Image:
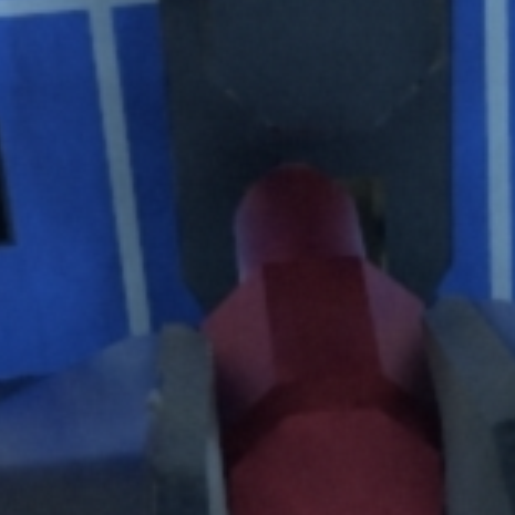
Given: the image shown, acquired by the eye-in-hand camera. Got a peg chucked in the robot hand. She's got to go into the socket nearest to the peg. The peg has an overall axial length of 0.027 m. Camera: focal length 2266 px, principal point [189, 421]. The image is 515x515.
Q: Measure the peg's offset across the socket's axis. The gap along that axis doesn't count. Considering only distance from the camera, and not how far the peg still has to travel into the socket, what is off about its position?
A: It is too close to the camera
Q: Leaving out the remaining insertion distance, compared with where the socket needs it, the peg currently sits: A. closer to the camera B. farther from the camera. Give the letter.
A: A
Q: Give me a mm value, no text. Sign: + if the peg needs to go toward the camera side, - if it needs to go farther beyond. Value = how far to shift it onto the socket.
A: -3.7
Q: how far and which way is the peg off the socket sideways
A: 1.0 mm left
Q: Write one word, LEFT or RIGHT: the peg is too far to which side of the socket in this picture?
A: LEFT
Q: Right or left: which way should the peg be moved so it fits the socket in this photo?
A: right
